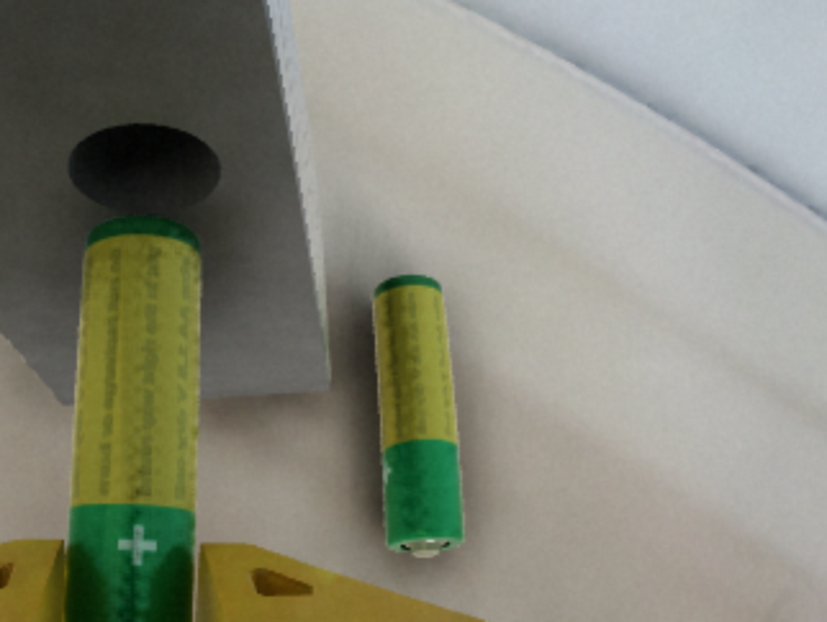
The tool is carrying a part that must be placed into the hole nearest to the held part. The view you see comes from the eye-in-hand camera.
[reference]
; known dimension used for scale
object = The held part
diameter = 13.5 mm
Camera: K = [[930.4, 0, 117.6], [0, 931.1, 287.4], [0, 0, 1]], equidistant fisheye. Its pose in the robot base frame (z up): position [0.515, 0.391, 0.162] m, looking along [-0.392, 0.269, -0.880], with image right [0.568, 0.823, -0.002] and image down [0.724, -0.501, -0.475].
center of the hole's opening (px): [144, 171]
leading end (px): [143, 234]
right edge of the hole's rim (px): [221, 175]
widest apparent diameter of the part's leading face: 116 px
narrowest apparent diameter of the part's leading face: 48 px
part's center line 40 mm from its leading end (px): [129, 583]
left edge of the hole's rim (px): [67, 168]
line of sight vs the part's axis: 66°
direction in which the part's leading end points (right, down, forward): [0.04, -0.93, 0.36]
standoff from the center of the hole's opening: 2 mm
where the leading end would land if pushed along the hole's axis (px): [144, 217]
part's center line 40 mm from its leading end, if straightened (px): [127, 577]

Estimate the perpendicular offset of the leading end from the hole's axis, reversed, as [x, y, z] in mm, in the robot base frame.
[-0.1, -0.2, 9.4]

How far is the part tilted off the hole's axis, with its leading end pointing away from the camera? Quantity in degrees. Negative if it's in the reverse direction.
-7

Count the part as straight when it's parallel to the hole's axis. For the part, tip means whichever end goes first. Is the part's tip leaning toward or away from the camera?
It's leaning toward the camera.

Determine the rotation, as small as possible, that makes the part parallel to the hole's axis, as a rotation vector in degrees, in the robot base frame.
[-4, -6, 0]

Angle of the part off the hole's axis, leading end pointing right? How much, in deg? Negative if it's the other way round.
0

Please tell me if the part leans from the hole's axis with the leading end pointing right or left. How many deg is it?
0°

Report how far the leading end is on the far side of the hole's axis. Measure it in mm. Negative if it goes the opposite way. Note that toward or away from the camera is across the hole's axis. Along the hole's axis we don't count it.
9

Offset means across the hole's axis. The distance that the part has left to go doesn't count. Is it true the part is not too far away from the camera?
No
